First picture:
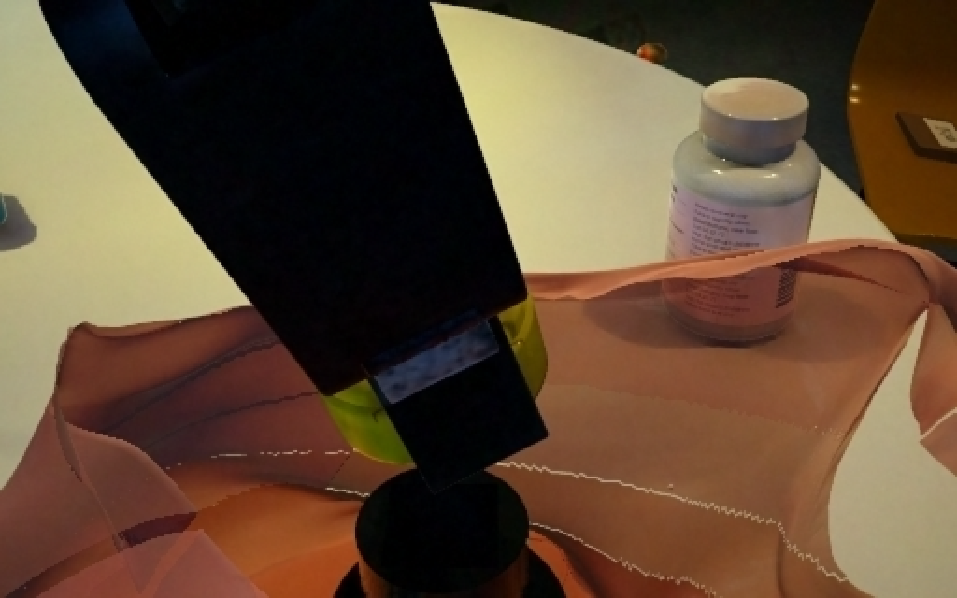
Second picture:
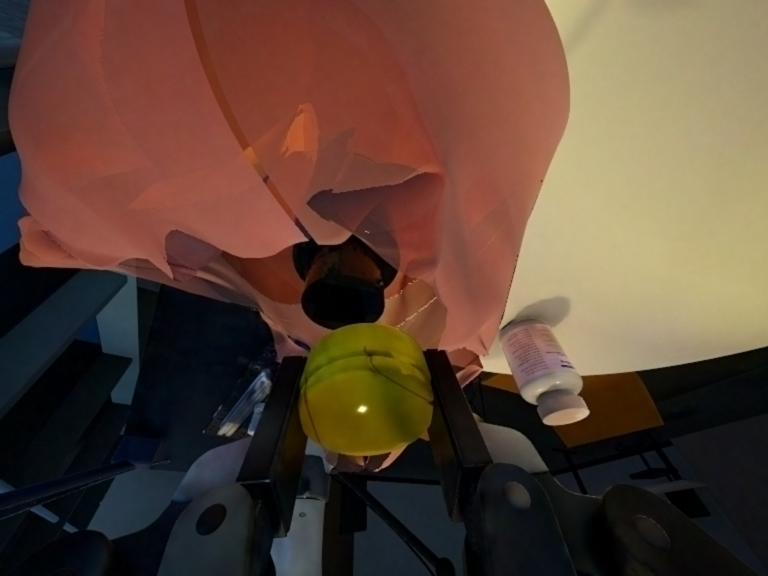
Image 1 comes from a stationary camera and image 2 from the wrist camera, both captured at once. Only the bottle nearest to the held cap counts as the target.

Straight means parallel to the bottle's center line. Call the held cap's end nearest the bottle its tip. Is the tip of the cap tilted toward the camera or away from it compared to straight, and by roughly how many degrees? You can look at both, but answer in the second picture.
Away from the camera, 15°
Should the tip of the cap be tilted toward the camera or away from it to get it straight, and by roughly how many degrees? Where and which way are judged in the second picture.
Toward the camera, 15°
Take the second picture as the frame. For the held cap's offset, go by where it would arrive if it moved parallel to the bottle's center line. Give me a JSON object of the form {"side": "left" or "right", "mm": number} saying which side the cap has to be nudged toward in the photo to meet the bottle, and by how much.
{"side": "left", "mm": 9}
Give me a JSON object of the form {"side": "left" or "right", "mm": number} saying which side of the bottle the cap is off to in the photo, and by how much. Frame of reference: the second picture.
{"side": "right", "mm": 9}
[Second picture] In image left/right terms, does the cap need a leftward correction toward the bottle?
Yes
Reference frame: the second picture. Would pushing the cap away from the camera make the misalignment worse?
Yes
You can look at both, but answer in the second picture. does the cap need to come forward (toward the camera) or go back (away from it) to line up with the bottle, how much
forward, 3 mm
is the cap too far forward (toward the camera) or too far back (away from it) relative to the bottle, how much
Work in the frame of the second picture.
too far back, 3 mm
